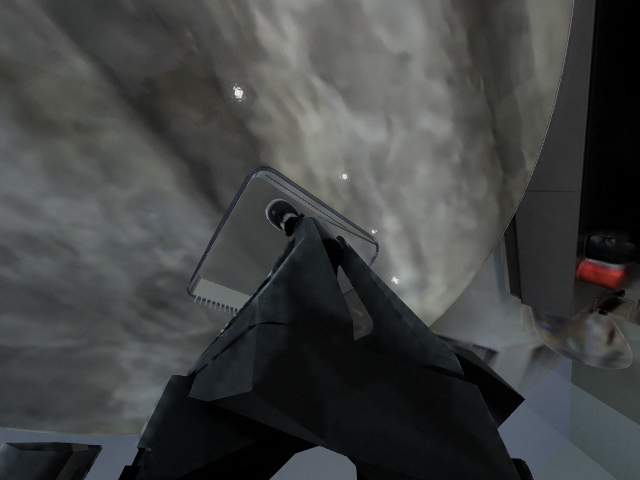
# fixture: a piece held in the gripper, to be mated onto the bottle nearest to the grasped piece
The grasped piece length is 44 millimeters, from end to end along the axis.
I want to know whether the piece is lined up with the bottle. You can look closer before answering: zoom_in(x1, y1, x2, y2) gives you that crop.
zoom_in(230, 180, 330, 280)
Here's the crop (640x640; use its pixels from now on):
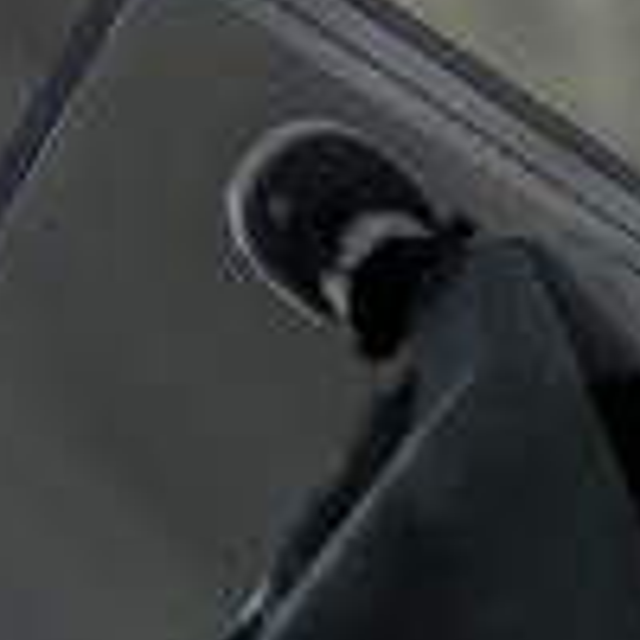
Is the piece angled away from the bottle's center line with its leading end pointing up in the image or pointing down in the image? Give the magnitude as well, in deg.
Unclear from this view: somewhere between 23.0° up and 9.0° down. I'd look again from closer, or from another side.
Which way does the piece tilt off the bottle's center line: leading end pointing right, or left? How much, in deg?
Unclear from this view: probably between 7.0° left and 25.0° right. I'd look again from closer, or from another side.
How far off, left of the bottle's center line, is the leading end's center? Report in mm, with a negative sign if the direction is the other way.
-6.5
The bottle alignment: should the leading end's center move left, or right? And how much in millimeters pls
6.5 mm left
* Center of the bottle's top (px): (409, 297)
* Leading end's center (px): (503, 329)
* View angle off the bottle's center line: 16.0°
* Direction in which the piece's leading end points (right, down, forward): [-0.26, -0.32, 0.91]
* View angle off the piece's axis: 20.0°
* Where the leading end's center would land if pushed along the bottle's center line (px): (461, 294)
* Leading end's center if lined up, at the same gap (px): (444, 332)
